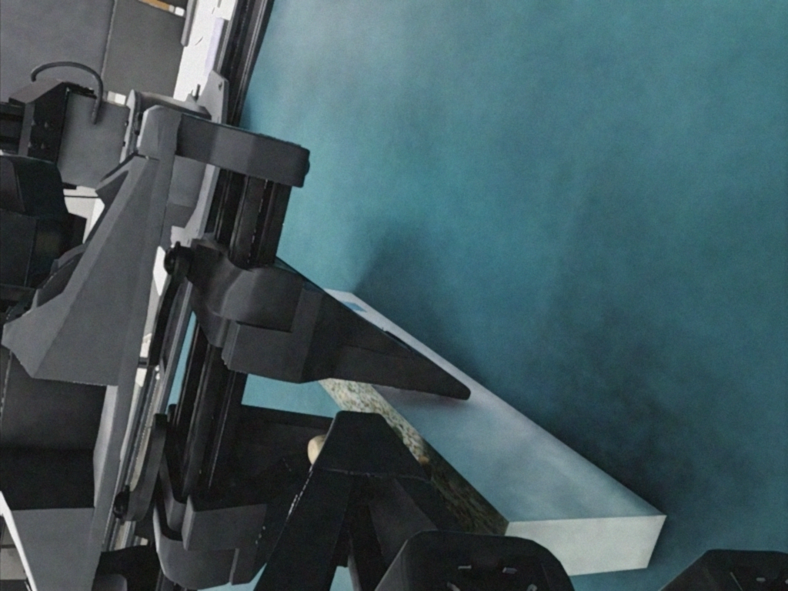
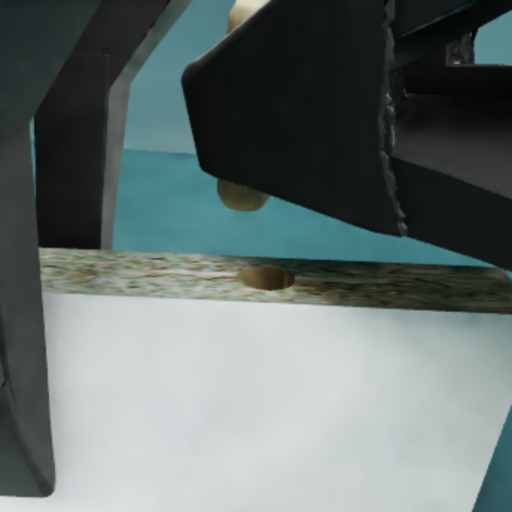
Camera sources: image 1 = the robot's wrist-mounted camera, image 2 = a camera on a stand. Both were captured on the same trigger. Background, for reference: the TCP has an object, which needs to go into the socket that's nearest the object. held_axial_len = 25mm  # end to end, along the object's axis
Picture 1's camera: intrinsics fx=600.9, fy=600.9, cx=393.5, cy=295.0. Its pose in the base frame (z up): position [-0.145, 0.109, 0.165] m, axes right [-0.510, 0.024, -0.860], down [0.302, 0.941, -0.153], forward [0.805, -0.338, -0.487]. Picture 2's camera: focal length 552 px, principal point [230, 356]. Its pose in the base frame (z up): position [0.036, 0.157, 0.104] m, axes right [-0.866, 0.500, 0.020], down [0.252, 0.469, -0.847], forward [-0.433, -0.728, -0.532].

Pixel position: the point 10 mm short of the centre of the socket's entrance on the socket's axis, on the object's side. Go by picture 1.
[391, 470]
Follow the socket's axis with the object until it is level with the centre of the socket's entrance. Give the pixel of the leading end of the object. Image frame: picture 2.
[241, 257]
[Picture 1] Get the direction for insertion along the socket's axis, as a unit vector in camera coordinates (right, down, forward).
[0.86, 0.15, 0.49]
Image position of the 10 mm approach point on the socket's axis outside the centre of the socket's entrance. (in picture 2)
[269, 207]
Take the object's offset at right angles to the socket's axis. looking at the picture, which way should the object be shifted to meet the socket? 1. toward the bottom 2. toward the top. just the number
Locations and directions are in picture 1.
1
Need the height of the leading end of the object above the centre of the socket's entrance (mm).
8 mm
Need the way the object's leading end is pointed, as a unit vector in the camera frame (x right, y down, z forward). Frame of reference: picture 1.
[0.86, -0.02, 0.51]
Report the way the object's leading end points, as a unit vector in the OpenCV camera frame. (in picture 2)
[-0.08, 0.75, 0.66]
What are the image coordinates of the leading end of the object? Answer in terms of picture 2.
[242, 203]
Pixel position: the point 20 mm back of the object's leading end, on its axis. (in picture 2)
[258, 47]
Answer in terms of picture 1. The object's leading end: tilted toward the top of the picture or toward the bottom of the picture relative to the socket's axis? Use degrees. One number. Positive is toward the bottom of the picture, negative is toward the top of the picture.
-10
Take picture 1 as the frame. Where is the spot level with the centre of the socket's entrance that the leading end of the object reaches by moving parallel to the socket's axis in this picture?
[423, 439]
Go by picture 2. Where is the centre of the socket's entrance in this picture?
[265, 277]
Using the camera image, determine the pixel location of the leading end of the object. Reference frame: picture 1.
[398, 438]
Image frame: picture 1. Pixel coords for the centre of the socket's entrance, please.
[423, 470]
